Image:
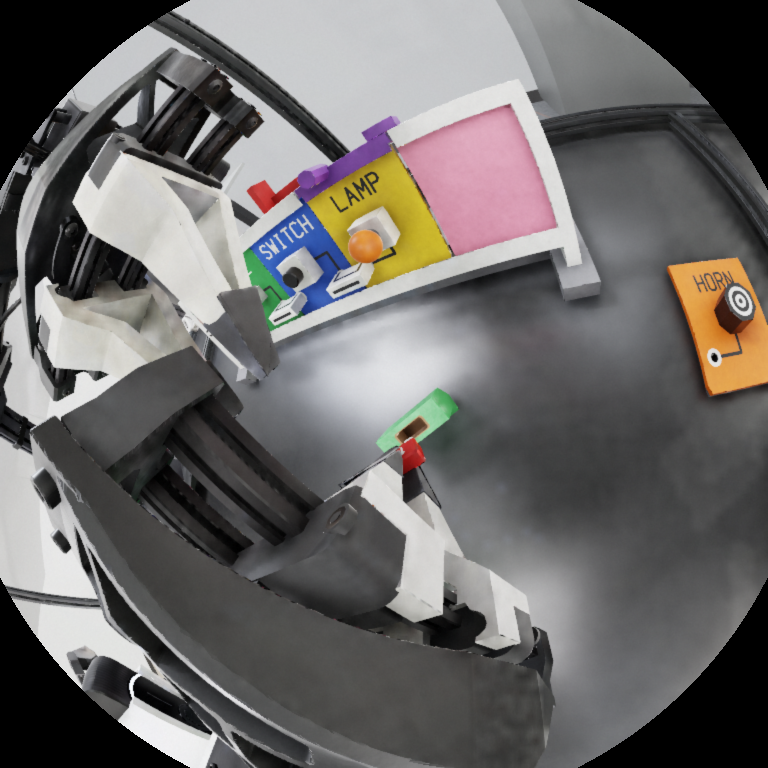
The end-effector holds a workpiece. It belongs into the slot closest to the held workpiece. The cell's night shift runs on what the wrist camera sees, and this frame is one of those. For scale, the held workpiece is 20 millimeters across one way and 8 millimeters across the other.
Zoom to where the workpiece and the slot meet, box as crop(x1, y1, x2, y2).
crop(360, 370, 470, 480)
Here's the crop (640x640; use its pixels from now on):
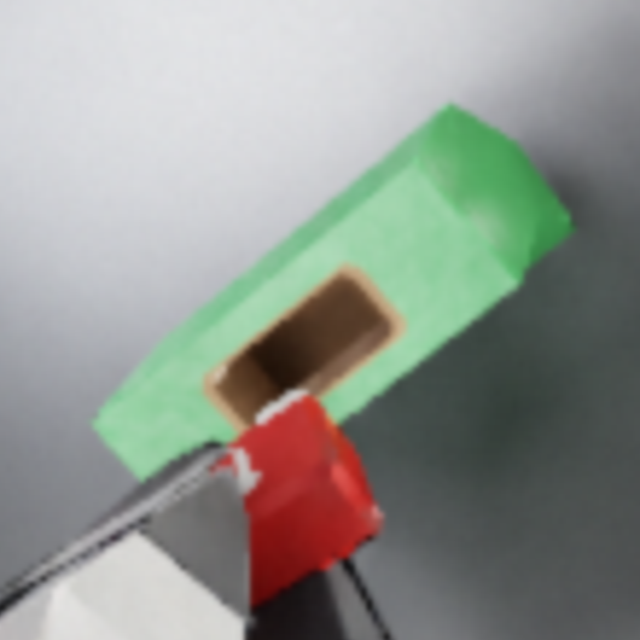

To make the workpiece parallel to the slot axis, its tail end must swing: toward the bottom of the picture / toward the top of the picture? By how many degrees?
2.3° up

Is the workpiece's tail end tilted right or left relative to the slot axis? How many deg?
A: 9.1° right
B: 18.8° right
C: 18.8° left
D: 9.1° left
B

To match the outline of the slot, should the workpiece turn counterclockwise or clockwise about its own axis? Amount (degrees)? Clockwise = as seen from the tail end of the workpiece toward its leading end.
9.4° counterclockwise

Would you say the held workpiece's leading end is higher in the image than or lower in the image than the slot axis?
higher

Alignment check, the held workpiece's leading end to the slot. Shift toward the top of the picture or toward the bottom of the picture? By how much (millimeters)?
6.5 mm down

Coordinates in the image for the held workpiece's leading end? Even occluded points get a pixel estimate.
(223,436)

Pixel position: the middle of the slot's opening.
(301,356)

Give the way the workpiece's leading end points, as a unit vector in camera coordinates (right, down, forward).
[-0.04, -0.22, 0.97]

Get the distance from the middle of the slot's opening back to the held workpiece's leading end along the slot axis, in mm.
40.6

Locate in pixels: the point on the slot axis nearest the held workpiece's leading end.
(210,502)

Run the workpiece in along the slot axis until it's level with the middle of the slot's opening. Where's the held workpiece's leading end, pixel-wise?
(312,301)
